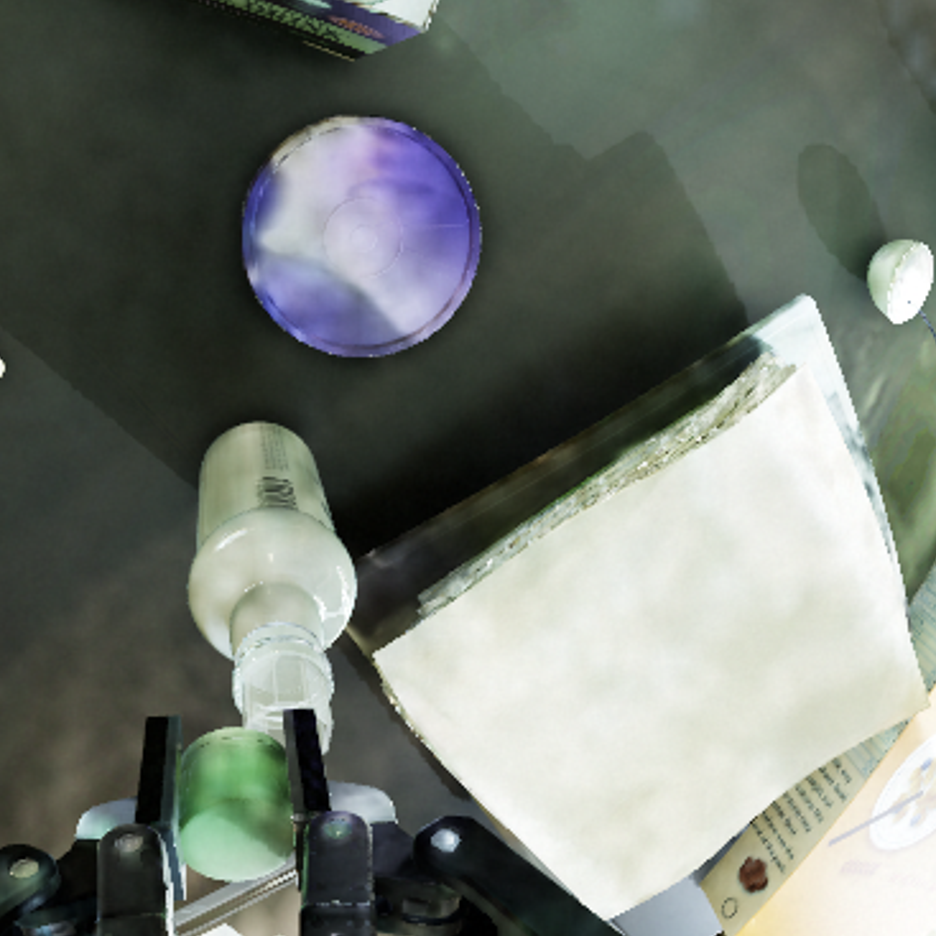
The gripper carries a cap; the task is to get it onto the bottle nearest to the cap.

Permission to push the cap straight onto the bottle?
No. Move the cap 12.2 mm right and 2.9 mm to the near side. Then guide it straight on.

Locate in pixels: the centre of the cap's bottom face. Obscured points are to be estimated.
x=235, y=770

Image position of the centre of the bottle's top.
x=287, y=736

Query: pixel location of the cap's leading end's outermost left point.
x=178, y=774

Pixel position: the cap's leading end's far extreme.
x=238, y=811

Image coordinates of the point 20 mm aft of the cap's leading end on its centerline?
x=236, y=833

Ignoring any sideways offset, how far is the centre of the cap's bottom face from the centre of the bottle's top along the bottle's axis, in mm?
7.3 mm

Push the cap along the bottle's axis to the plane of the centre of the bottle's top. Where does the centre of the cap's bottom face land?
x=234, y=750

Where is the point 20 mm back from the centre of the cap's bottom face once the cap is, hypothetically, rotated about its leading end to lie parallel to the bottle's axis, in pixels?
x=236, y=833

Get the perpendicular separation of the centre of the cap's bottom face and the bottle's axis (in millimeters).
12.5 mm

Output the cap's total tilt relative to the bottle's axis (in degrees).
0°
